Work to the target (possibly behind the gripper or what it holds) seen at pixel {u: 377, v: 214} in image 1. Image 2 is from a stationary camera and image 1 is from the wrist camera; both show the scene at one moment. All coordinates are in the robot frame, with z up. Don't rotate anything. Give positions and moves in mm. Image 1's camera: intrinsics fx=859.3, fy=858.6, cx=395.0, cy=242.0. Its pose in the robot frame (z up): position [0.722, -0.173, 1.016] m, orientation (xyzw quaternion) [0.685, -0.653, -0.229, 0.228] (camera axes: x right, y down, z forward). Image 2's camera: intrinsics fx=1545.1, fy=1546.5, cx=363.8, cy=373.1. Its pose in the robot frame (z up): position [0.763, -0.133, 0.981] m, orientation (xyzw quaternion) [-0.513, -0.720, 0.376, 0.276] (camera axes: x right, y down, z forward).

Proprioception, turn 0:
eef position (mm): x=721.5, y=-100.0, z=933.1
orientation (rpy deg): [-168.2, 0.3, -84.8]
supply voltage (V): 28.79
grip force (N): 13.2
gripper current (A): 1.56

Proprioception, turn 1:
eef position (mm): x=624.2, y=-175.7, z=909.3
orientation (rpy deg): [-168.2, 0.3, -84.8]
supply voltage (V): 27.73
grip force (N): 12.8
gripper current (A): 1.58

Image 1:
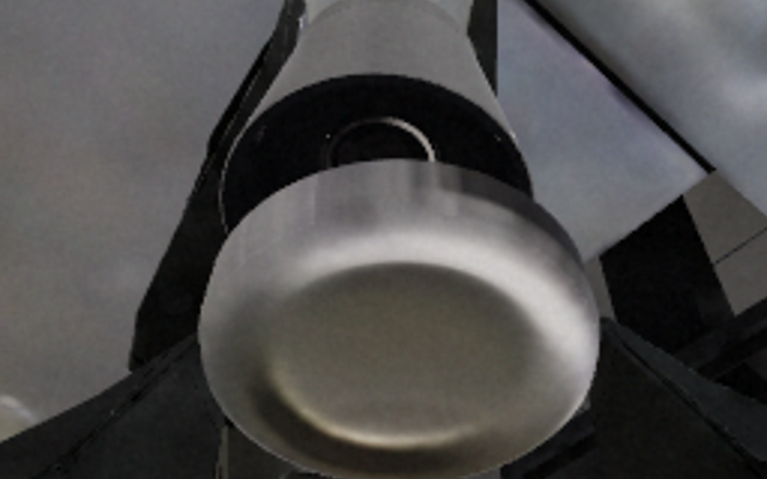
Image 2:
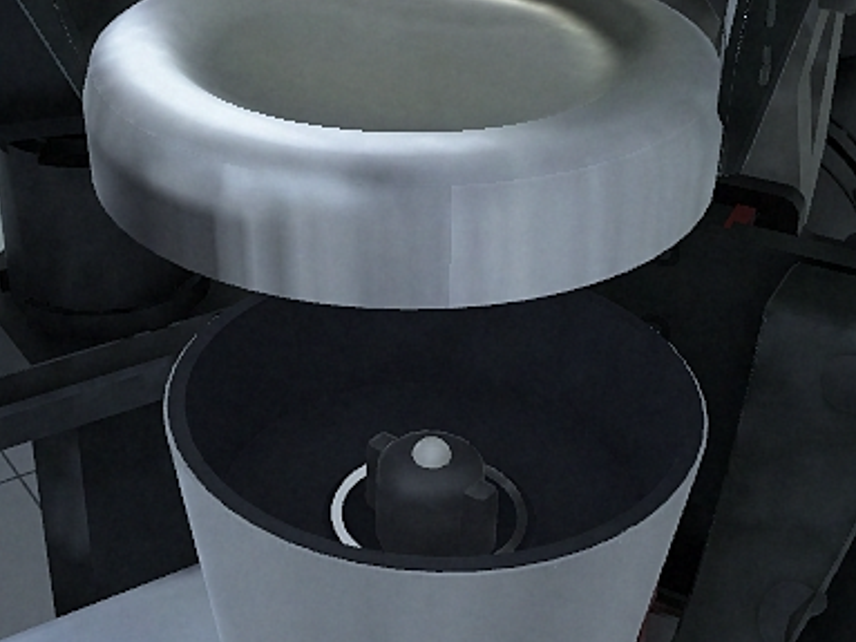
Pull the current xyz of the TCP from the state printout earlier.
x=624.2, y=-175.7, z=909.3

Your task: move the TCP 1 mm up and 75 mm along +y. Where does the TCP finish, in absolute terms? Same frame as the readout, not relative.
x=624.2, y=-100.7, z=910.3

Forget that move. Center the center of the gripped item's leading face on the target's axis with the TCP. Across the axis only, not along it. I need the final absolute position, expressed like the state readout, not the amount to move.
x=624.6, y=-171.0, z=909.3

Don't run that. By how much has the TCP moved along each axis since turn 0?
x=-97.3, y=-75.7, z=-23.8
